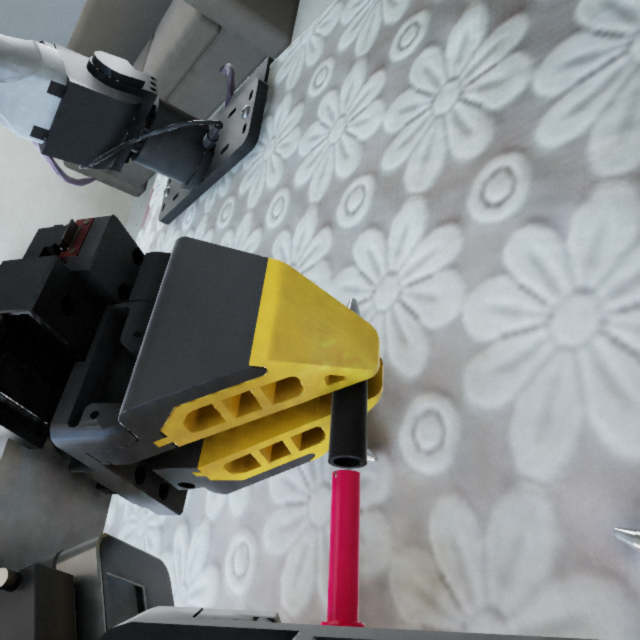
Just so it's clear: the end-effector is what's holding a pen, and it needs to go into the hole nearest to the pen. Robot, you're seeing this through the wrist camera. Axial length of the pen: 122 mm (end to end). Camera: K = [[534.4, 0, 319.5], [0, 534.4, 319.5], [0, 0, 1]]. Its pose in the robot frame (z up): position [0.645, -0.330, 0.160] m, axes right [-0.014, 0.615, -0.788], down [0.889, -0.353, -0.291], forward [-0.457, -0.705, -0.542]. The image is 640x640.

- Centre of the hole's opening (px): (347, 462)
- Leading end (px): (346, 472)
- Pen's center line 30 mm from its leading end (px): (343, 598)
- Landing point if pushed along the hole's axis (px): (346, 461)

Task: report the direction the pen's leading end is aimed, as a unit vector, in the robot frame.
[-1.00, 0.02, -0.02]

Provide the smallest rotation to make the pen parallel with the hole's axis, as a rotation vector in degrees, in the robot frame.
[0, -5, 5]

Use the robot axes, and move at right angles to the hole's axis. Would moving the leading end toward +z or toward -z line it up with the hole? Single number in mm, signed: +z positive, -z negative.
-0.4

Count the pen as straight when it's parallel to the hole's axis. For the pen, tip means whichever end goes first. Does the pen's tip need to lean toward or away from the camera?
It needs to lean away from the camera.

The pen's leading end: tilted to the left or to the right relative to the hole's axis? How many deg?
Left, 1°

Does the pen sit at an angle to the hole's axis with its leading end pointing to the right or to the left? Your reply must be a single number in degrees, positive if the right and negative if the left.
-1
